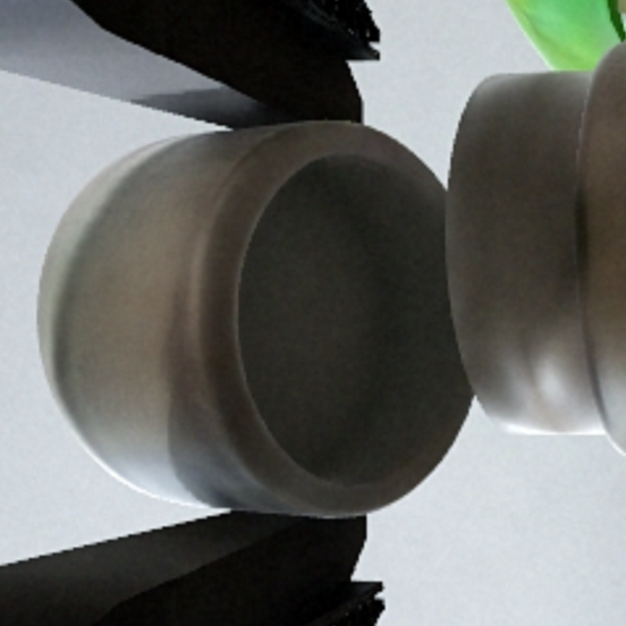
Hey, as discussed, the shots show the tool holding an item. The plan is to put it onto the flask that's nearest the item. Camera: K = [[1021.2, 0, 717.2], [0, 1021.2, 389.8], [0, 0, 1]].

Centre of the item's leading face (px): (373, 321)
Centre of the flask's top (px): (514, 257)
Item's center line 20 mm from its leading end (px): (277, 321)
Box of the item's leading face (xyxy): [209, 121, 488, 515]
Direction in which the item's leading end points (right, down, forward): [0.92, 0.03, -0.38]
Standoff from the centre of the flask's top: 23.3 mm
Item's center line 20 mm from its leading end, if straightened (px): (256, 322)
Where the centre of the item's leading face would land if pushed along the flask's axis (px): (515, 319)
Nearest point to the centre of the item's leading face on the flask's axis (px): (371, 260)
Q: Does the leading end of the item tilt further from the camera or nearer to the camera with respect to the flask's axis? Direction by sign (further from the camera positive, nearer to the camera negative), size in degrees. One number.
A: -14
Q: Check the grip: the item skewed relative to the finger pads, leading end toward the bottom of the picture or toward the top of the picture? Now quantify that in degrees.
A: 1° up
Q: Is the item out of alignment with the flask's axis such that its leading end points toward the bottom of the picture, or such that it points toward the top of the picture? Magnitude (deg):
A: 0°
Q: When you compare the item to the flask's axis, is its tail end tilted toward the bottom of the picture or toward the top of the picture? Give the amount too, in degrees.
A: 0°
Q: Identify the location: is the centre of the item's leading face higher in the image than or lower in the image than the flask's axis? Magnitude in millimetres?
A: 9.5 mm lower
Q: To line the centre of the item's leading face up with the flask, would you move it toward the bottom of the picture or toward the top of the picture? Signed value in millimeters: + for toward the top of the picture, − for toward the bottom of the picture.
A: 9.5
